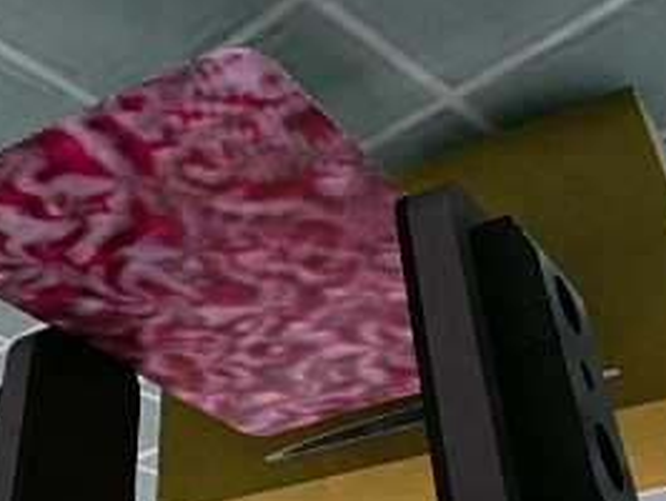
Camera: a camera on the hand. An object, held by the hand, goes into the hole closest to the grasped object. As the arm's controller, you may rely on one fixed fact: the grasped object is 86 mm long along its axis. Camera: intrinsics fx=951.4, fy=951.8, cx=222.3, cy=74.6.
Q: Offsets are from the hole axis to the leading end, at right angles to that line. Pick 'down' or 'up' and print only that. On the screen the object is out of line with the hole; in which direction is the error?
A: down

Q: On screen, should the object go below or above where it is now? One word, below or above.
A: above
